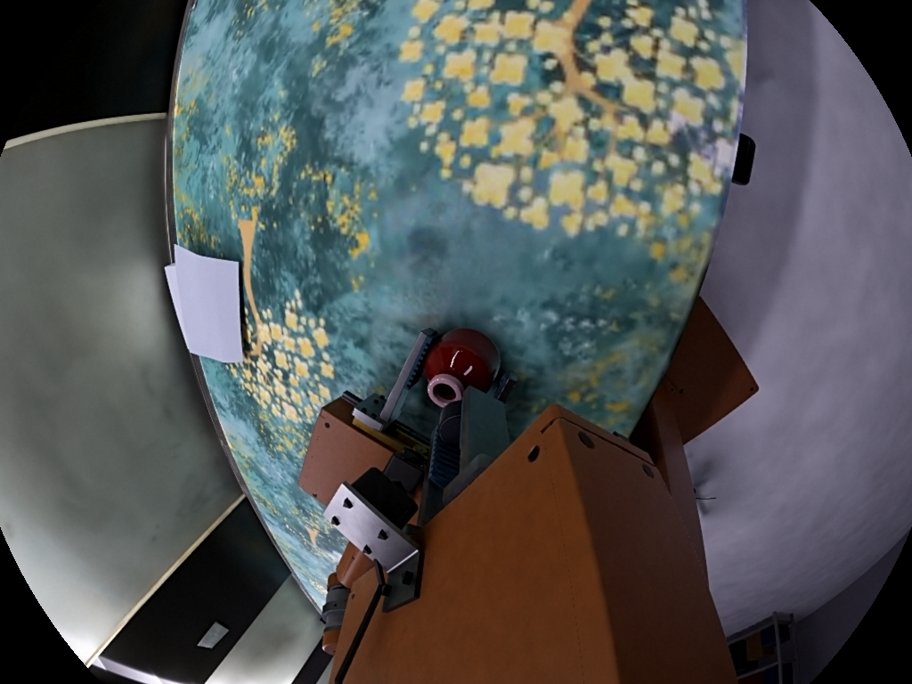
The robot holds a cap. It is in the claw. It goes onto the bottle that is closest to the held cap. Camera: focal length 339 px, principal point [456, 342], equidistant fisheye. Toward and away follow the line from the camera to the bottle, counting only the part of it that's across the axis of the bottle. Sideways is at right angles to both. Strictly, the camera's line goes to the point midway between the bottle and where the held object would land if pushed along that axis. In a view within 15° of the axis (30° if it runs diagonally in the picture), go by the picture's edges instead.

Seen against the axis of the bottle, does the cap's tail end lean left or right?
right
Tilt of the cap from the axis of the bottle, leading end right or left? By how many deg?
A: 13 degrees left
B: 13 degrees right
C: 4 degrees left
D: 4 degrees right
A
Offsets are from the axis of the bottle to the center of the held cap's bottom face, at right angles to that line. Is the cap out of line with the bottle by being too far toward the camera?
No
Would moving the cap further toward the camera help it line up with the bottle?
Yes
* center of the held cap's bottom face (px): [462, 417]
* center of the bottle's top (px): [444, 394]
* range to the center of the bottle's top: 20.3 cm
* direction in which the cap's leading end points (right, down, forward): [0.08, -0.45, 0.89]
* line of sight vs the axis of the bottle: 41 degrees
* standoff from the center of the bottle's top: 7 mm
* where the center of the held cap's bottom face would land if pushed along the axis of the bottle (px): [466, 410]
